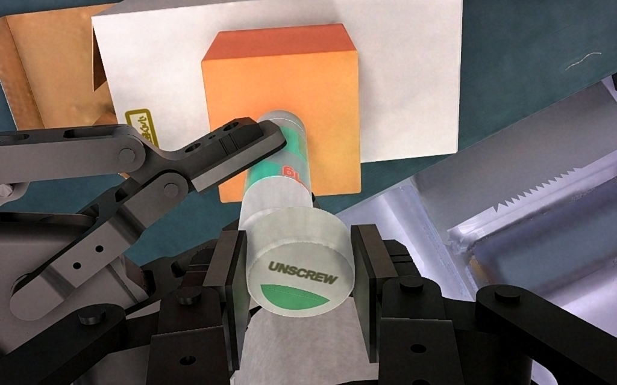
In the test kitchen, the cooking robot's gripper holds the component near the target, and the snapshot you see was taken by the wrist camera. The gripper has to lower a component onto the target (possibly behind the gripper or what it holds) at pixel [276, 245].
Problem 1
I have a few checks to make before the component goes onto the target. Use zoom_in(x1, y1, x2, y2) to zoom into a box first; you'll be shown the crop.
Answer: zoom_in(180, 140, 400, 360)
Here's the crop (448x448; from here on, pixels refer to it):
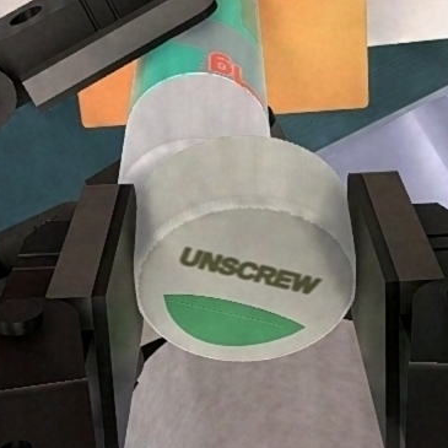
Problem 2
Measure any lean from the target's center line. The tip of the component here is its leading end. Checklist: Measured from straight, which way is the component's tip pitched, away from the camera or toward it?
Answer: The tip is pitched 10° toward the camera.
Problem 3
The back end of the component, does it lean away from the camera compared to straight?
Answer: Yes
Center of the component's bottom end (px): [243, 219]
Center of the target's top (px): [195, 214]
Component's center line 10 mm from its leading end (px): [245, 268]
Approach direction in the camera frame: [-0.03, -0.45, 0.89]
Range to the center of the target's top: 17.2 cm
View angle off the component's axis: 42°
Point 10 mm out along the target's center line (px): [194, 251]
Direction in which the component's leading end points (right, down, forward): [-0.04, -0.60, 0.80]
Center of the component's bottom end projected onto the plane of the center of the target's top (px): [242, 201]
